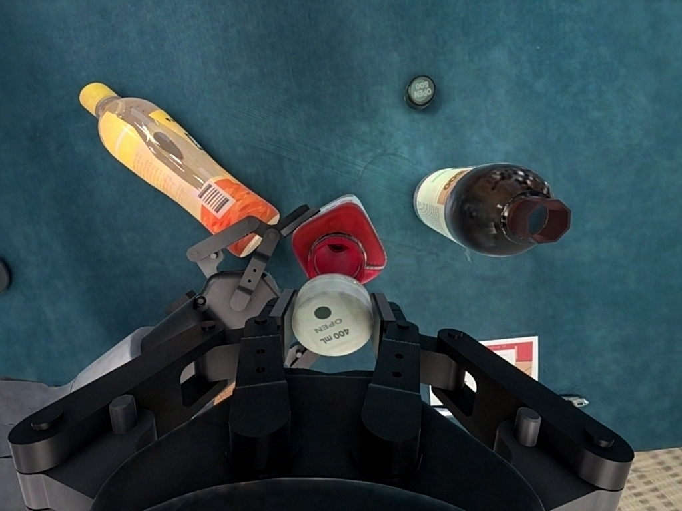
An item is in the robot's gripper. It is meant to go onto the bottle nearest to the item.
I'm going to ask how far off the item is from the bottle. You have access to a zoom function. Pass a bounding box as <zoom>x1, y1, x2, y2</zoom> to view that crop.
<zoom>260, 210, 410, 360</zoom>
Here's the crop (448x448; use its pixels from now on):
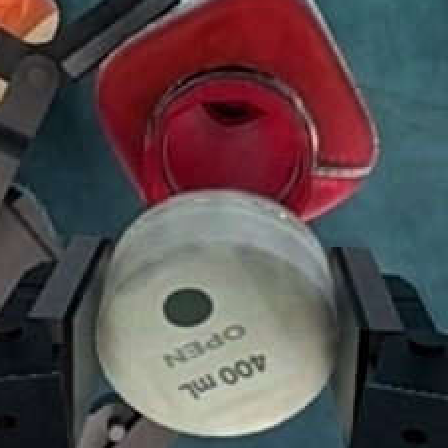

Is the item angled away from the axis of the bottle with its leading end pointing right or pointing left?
left

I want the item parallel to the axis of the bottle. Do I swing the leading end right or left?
right

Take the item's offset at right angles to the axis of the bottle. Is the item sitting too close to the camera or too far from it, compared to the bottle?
Too far

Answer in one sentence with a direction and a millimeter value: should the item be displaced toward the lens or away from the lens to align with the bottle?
It should be displaced 14.5 mm toward the lens.

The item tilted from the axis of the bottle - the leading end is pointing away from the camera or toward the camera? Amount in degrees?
toward, 12°

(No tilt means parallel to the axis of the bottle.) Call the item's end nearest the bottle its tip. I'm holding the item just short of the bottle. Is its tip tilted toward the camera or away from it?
Toward the camera.
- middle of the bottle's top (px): x=227, y=176
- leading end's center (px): x=220, y=284
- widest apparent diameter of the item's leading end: 221 px
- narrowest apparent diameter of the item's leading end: 182 px
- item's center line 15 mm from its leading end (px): x=217, y=338
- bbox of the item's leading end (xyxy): [110, 187, 330, 370]
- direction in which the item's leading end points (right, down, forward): [0.01, -0.44, 0.90]
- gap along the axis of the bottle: 19.8 mm
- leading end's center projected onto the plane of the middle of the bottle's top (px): x=225, y=244
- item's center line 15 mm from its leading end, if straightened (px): x=215, y=321
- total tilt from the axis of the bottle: 12°
